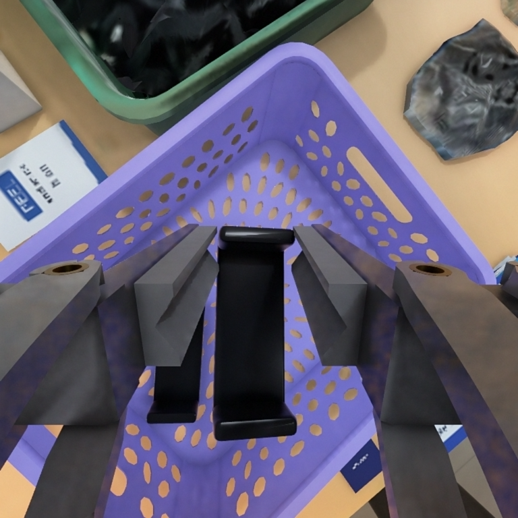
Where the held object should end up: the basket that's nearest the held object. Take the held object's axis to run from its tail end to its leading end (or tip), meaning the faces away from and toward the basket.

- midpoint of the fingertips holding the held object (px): (255, 248)
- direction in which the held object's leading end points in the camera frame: [-0.18, 0.14, 0.97]
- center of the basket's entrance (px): (247, 315)
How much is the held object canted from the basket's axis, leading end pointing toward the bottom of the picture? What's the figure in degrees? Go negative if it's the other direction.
+8
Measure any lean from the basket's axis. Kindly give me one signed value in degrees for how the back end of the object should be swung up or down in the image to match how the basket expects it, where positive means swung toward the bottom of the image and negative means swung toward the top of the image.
+8°
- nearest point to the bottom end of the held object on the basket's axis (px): (250, 321)
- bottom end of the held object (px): (249, 322)
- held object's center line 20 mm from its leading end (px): (257, 326)
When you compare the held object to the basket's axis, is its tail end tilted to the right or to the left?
right
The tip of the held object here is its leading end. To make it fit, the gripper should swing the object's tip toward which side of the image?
Right
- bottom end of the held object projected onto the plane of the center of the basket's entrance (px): (246, 316)
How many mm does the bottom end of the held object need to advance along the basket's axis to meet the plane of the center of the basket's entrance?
Hard to tell when looking along the axis: about 6 to 21 mm. A look from the side would settle it.
